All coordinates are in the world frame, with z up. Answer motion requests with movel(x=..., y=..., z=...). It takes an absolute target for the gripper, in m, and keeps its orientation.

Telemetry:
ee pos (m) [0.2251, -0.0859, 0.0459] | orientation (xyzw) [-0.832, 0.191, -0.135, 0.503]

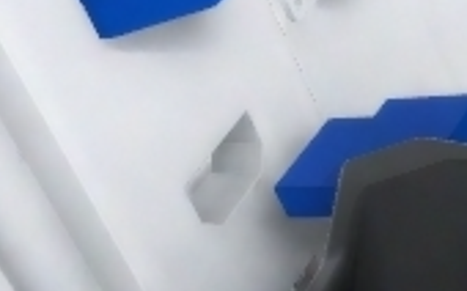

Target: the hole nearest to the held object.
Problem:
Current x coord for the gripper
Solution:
0.2251 m

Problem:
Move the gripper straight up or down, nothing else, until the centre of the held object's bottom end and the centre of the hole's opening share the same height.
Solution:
movel(x=0.2251, y=-0.0859, z=0.0343)

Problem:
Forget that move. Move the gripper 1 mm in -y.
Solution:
movel(x=0.2251, y=-0.0869, z=0.0459)
